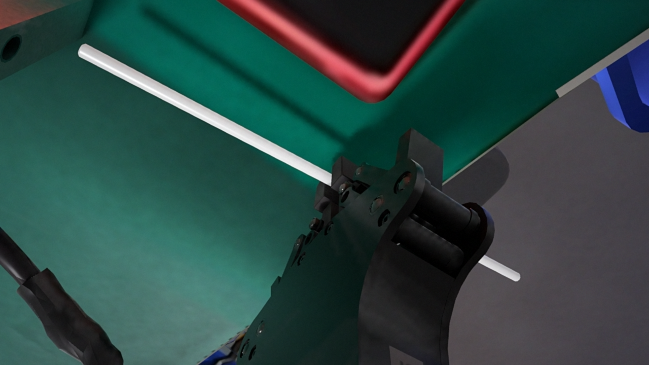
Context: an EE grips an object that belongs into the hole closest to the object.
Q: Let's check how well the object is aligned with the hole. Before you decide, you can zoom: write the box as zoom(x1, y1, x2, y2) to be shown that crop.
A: zoom(0, 0, 190, 190)
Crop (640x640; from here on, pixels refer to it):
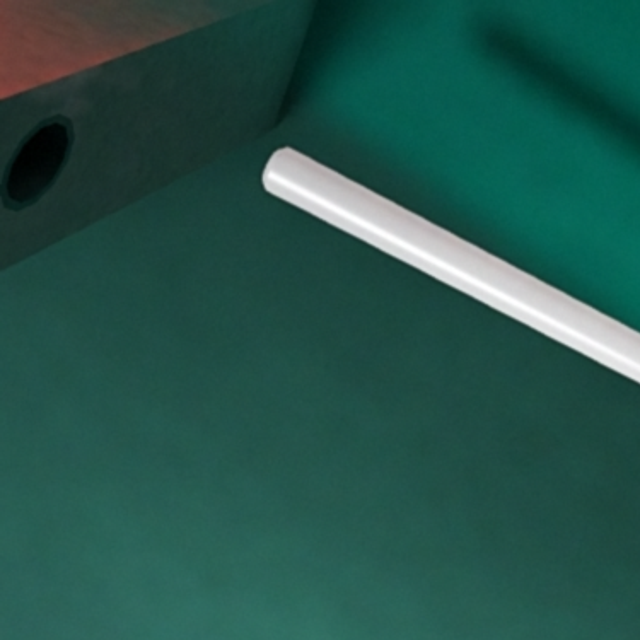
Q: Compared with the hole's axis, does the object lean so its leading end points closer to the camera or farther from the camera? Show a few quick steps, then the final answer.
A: If it were straight, the object would be seen about 74° from end-on
It's seen about 78° from end-on
Its back end leans 78 - 74 = 4° farther from the camera, so its leading end points closer to the camera
Answer: Closer
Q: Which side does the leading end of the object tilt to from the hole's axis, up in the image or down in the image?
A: Down
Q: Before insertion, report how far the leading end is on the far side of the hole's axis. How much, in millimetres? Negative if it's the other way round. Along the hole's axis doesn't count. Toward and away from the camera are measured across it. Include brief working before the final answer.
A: Leading end at [271, 165], hole at [38, 163]
Gap along the axis ≈ 10.3 mm
Pushed straight in, it lands at [157, 100]
Its miss has a component of 70.2 px farther from the camera
Scale that way ≈ 5.12 px/mm
Offset = 70.2 / 5.12 = 13.7 mm
Answer: 13.7
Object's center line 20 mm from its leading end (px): [480, 275]
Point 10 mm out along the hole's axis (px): [164, 231]
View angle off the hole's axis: 69°
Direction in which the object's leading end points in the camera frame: [-0.82, -0.42, -0.38]
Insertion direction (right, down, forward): [-0.82, -0.47, -0.32]
